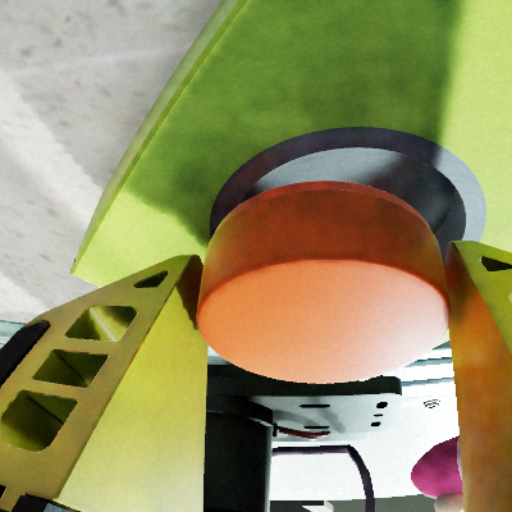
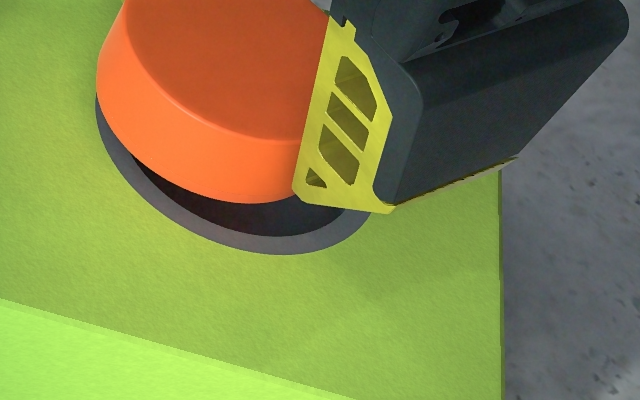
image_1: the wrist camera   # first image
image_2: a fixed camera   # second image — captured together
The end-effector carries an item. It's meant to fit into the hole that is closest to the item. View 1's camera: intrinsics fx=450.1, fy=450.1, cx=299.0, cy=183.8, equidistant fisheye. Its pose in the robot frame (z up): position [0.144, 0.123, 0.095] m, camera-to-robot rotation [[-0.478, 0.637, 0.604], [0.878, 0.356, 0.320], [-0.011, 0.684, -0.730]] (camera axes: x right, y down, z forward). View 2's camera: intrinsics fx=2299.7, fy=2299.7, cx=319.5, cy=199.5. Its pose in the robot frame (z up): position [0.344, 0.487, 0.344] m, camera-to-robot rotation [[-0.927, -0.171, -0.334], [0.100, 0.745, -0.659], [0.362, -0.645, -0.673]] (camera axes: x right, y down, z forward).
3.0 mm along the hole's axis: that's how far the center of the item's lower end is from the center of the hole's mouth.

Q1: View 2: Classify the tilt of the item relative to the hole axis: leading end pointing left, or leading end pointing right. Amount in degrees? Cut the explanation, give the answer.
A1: 0 degrees
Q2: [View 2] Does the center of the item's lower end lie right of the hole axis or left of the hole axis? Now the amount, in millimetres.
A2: Left, 7 mm
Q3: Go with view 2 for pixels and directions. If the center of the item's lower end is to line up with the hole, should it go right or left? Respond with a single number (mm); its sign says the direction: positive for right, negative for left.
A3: 7
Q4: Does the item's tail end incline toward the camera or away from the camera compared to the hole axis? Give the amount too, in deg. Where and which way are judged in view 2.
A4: Away, 1 degree
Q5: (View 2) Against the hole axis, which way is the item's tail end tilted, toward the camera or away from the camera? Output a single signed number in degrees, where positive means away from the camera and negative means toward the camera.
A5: 1
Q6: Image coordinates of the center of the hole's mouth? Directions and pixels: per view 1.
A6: (349, 241)
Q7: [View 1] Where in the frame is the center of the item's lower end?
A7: (322, 264)
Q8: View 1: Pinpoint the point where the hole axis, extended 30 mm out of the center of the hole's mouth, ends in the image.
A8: (359, 368)
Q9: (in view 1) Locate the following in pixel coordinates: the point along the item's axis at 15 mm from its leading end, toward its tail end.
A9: (323, 322)
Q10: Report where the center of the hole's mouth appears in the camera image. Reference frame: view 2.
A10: (240, 137)
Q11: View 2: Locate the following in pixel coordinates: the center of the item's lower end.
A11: (213, 110)
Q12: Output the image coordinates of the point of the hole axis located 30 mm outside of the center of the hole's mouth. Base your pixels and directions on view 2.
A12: (292, 35)
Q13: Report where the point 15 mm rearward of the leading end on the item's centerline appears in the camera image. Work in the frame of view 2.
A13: (239, 59)
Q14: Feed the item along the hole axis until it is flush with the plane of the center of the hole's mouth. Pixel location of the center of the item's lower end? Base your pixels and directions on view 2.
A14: (208, 120)
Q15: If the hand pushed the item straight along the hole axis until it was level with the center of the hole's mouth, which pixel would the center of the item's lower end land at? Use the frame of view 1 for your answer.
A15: (322, 253)
